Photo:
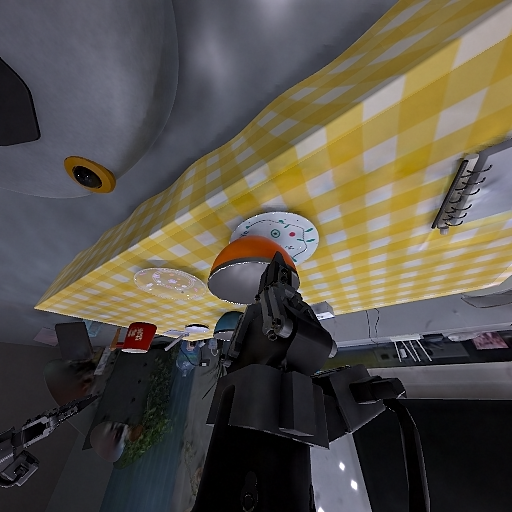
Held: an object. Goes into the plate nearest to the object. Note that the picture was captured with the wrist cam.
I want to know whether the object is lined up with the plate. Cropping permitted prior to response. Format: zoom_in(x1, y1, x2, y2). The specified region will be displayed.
zoom_in(140, 110, 360, 330)
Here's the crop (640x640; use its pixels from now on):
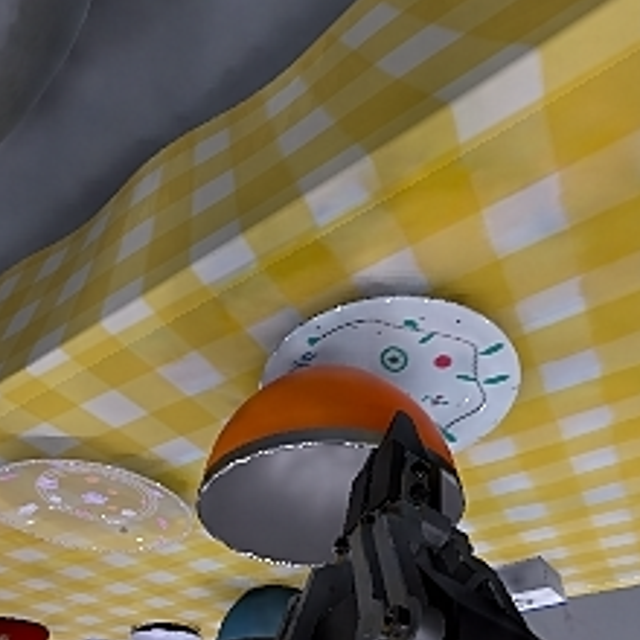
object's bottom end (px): [330, 406]
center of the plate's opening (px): [388, 401]
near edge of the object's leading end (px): [324, 361]
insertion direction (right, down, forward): [-0.02, -0.79, 0.61]
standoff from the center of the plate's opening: 3.3 mm
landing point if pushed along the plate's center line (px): [330, 401]
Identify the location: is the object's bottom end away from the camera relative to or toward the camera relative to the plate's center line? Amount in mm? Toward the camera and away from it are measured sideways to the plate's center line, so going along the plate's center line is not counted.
Can't tell exactly from this view: probably between 7.0 mm toward and 4.0 mm away. I'd look again from closer, or from another side.
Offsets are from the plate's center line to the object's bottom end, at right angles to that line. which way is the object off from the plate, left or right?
left
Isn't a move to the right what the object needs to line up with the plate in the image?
Yes
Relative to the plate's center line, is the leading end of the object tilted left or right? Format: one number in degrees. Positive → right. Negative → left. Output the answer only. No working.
0
